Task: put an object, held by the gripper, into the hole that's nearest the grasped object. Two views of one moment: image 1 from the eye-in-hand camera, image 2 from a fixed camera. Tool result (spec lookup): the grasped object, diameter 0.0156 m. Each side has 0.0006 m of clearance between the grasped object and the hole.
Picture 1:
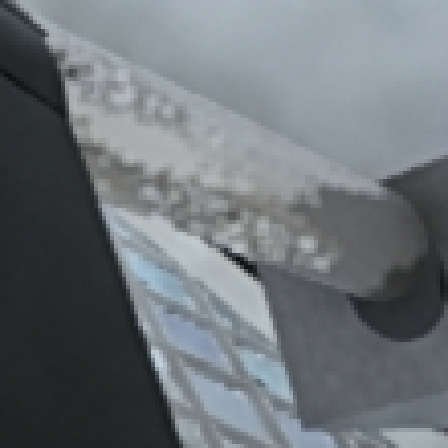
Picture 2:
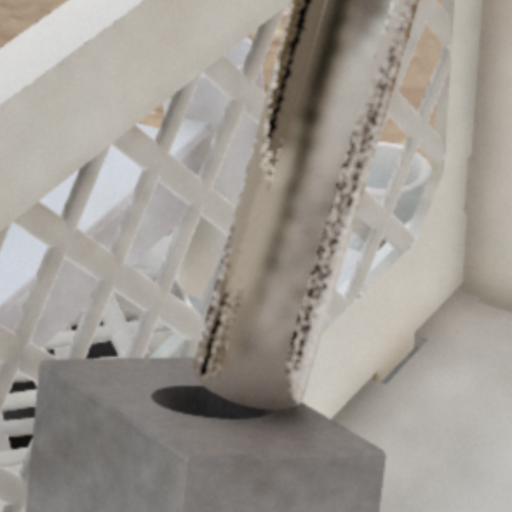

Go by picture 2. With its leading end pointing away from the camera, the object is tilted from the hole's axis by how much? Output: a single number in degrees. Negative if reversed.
11
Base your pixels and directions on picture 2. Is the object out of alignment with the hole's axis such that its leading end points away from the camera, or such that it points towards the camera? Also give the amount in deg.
away, 11 degrees
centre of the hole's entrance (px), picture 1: [394, 278]
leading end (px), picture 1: [373, 242]
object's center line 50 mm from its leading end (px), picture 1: [209, 172]
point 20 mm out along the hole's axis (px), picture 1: [307, 271]
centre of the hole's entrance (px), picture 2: [213, 402]
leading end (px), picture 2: [248, 381]
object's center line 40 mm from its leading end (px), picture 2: [324, 110]
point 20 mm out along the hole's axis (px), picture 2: [228, 256]
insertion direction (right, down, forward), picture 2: [-0.12, 0.97, 0.22]
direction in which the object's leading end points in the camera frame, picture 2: [-0.27, 0.88, 0.38]
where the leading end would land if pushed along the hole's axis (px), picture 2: [246, 402]
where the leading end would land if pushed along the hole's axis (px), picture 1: [385, 243]
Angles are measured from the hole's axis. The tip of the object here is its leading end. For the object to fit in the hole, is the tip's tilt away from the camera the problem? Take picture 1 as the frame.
Yes
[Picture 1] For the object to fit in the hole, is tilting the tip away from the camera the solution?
No
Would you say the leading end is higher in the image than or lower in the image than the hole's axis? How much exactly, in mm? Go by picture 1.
higher, 4.6 mm
